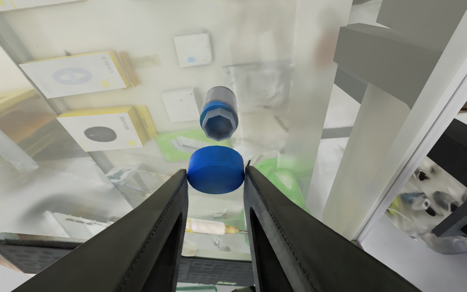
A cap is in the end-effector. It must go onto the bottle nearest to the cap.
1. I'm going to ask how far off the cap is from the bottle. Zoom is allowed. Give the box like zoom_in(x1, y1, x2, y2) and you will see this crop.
zoom_in(160, 70, 280, 190)
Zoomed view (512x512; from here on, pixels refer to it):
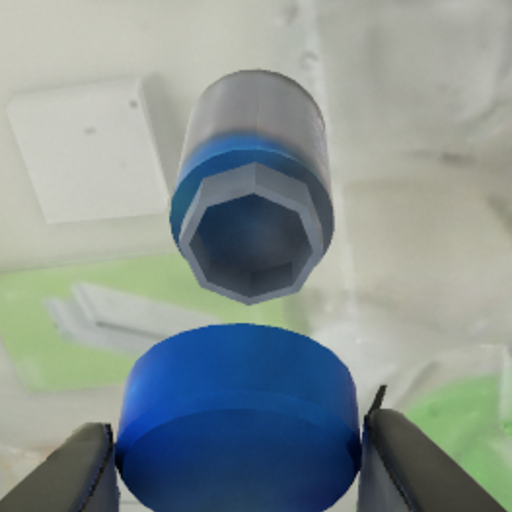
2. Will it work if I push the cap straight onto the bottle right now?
No. Swing the cap's tail end 8.8° toward the viewer, pivoting on its leading end. Then guide it straight on.
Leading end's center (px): (241, 400)
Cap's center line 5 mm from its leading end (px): (240, 437)
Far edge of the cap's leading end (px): (237, 463)
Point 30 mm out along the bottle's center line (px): (243, 392)
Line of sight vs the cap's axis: 53.2°
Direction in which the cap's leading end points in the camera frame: [-0.04, -0.74, 0.67]
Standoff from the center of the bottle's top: 31.5 mm
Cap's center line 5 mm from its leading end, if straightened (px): (239, 433)
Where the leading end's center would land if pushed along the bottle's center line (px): (250, 247)
